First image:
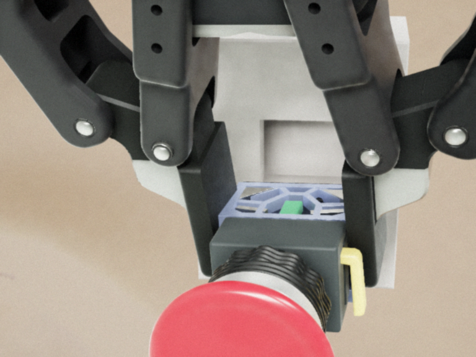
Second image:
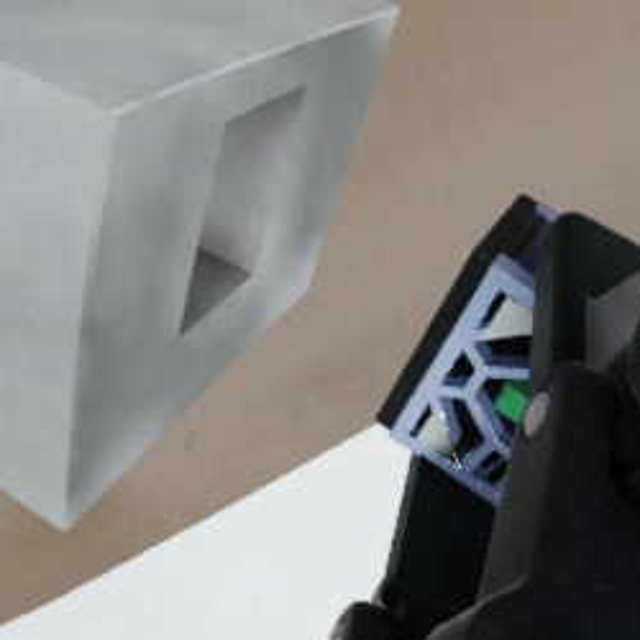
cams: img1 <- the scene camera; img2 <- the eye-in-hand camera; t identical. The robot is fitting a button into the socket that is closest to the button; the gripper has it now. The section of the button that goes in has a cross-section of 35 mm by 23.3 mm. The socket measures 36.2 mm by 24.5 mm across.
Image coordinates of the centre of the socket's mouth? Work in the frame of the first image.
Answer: (317, 157)
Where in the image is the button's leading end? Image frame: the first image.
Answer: (304, 217)
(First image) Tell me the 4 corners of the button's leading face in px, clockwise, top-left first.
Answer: (241, 180), (366, 183), (367, 254), (247, 249)
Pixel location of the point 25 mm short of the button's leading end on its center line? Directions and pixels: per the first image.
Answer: (287, 258)
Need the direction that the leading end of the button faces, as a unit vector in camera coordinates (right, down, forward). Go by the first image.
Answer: [0.24, -0.38, 0.89]
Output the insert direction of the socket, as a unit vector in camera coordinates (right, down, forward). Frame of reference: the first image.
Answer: [0.13, -0.43, 0.89]
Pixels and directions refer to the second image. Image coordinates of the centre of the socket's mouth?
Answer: (241, 208)
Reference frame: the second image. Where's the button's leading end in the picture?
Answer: (446, 307)
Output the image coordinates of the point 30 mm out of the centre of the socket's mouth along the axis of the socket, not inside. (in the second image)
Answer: (420, 295)
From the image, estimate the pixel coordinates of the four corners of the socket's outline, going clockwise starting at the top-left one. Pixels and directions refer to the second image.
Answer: (226, 121), (308, 82), (254, 274), (177, 339)
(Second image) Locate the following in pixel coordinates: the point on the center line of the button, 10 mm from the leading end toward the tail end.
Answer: (503, 344)
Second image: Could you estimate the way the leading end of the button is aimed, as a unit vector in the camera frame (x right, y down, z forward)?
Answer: [-0.83, -0.55, 0.11]
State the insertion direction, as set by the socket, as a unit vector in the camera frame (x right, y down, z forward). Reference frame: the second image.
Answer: [-0.89, -0.44, 0.12]
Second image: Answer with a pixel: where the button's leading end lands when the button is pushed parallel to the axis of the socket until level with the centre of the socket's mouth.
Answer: (250, 212)
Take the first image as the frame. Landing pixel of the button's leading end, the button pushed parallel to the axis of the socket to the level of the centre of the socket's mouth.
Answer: (311, 167)
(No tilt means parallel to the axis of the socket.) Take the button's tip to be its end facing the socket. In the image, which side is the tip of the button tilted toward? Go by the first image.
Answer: Right
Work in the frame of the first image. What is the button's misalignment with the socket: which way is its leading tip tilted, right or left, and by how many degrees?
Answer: Right, 7 degrees
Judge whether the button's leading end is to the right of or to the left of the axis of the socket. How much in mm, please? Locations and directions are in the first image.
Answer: 2 mm left
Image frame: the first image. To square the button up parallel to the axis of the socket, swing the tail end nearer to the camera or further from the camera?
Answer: further
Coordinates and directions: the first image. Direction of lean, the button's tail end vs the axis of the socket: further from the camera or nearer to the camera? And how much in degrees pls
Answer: 3° nearer
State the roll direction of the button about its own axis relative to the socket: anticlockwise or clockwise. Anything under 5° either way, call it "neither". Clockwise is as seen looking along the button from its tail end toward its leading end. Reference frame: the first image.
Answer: neither
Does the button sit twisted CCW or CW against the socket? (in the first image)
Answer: It sits twisted 4° CCW.
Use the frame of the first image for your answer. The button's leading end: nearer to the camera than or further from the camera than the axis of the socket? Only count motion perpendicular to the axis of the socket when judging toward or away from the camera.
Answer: further
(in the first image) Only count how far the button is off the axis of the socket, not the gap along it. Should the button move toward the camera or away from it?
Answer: toward
